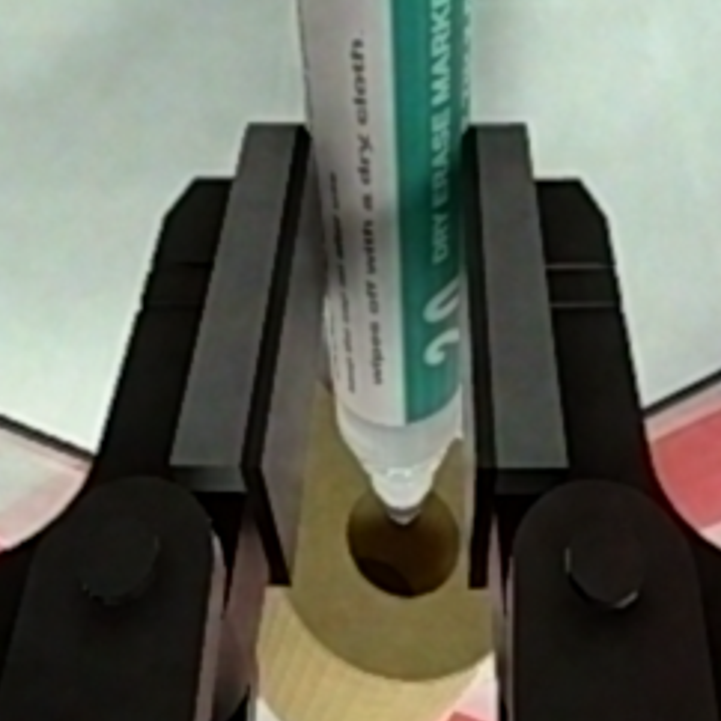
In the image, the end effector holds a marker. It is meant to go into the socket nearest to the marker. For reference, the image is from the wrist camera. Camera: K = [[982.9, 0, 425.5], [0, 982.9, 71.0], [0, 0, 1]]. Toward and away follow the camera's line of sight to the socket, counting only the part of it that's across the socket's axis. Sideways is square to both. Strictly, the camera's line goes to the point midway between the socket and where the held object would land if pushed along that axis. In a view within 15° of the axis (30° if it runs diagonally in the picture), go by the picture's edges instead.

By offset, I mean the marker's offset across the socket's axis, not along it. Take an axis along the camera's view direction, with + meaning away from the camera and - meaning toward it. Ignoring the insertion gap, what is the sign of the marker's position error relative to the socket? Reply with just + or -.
-
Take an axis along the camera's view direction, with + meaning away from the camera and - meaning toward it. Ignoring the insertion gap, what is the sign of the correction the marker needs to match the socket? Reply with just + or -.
+
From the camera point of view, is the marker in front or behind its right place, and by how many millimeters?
In front, 3.4 mm
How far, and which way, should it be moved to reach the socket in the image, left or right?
1.2 mm right
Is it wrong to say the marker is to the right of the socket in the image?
Yes
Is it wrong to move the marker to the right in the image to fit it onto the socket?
No
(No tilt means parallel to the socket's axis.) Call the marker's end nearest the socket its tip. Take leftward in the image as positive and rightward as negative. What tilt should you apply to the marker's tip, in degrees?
14°
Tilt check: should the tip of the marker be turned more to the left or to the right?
left
